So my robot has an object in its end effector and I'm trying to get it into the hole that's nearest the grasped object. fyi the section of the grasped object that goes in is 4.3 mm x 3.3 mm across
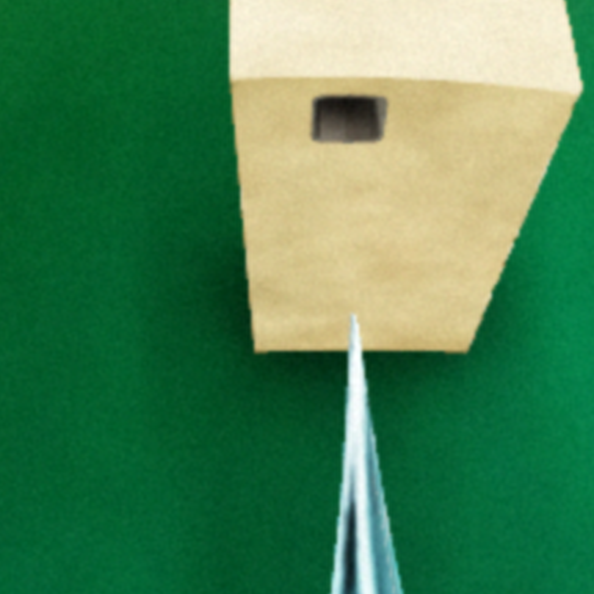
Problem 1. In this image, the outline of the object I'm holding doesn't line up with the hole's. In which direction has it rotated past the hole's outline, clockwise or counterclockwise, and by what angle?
Counterclockwise, 10°.
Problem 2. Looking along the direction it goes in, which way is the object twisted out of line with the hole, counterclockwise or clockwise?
It's twisted 10° counterclockwise out of line.
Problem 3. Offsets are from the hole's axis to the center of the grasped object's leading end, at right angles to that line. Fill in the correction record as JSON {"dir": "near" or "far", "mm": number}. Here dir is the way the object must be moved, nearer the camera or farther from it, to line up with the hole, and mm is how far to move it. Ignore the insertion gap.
{"dir": "far", "mm": 1.6}
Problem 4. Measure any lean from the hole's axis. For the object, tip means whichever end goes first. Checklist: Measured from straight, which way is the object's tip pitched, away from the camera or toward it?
The tip is pitched 2° toward the camera.
